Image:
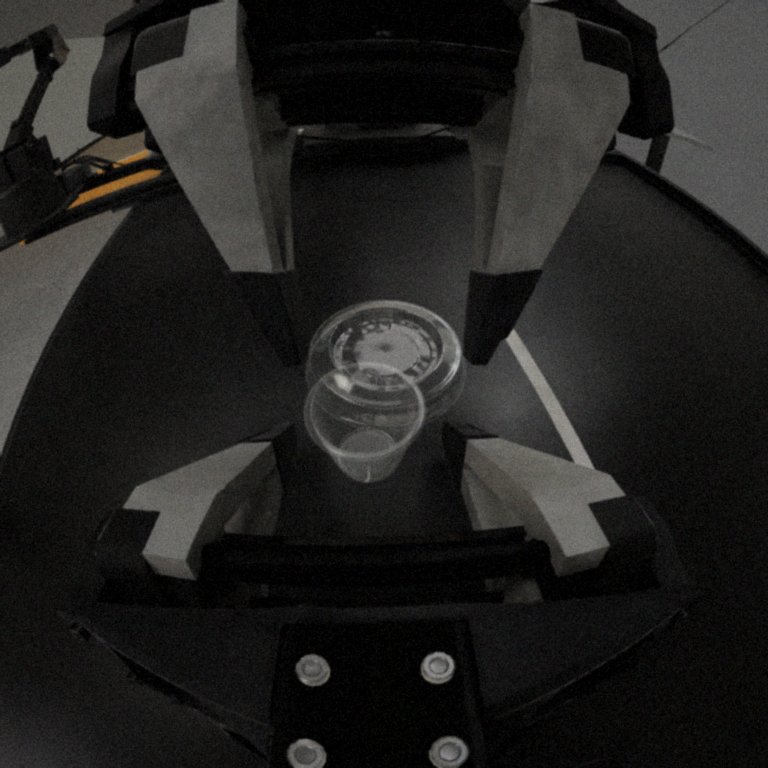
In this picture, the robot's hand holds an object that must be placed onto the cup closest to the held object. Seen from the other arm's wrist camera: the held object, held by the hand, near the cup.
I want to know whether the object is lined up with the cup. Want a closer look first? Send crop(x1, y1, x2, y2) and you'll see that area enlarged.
crop(220, 240, 560, 580)
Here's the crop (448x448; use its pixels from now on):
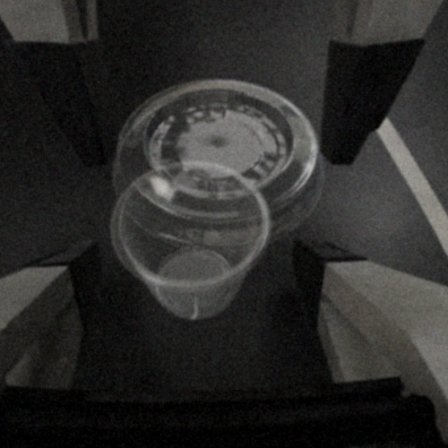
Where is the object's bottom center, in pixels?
(218, 162)
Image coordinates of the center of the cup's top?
(190, 218)
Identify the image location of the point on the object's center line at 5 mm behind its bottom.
(218, 146)
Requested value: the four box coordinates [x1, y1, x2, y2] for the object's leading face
[113, 94, 324, 252]
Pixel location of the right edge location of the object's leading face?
(324, 159)
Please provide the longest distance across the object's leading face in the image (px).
211 px
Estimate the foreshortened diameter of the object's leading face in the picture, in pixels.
158 px
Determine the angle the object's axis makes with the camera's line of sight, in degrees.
43°
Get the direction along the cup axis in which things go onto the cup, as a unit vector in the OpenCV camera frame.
[0.01, 0.64, 0.76]
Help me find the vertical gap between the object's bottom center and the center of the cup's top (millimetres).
26.8 mm
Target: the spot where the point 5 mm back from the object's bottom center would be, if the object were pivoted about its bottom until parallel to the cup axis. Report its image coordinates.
(218, 146)
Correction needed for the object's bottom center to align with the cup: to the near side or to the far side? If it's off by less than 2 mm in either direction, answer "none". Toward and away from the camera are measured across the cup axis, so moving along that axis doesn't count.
far side
